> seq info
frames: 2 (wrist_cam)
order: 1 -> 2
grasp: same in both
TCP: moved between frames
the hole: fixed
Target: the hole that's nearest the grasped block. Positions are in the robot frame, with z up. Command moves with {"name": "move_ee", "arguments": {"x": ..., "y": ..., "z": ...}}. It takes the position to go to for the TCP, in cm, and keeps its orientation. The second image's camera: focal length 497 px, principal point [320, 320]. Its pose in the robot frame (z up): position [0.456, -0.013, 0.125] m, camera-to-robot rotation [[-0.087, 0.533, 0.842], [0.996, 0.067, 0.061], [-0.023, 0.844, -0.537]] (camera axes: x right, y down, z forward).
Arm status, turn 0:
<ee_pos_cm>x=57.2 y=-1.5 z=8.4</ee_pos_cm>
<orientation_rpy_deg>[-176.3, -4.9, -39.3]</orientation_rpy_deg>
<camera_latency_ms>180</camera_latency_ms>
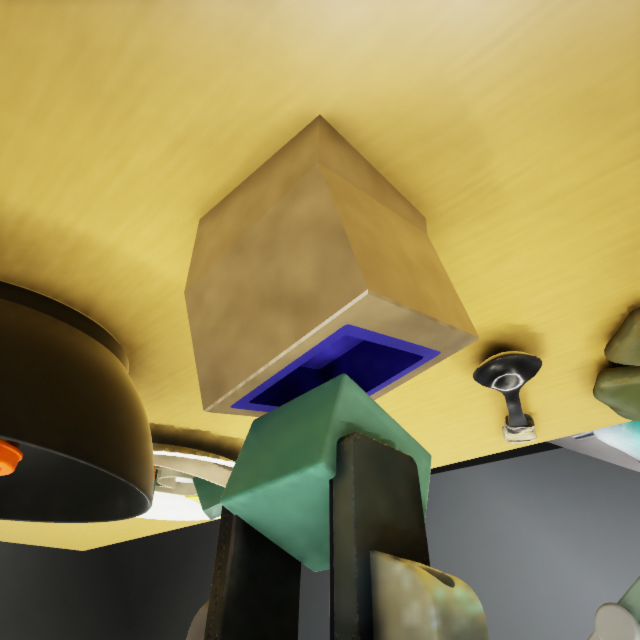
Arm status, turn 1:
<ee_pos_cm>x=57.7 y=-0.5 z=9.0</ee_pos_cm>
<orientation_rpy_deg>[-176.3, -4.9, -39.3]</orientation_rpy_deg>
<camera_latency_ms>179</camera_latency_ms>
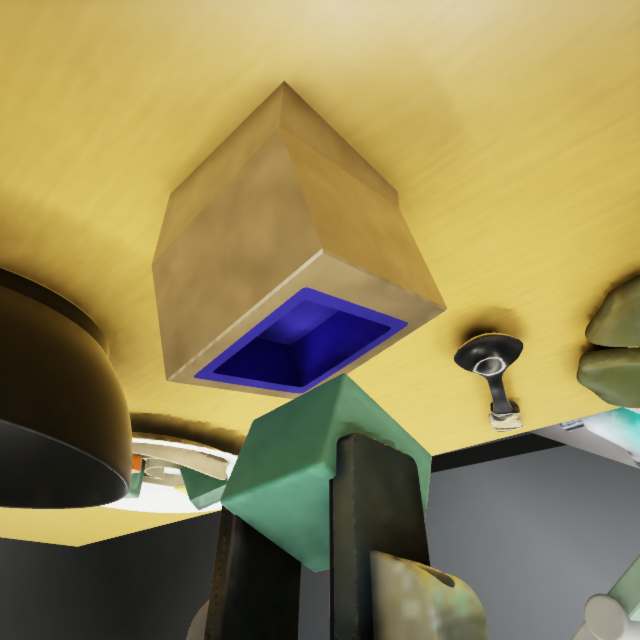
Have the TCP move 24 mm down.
{"name": "move_ee", "arguments": {"x": 57.7, "y": -0.5, "z": 6.6}}
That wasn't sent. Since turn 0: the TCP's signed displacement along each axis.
x=0.5 y=1.0 z=0.6
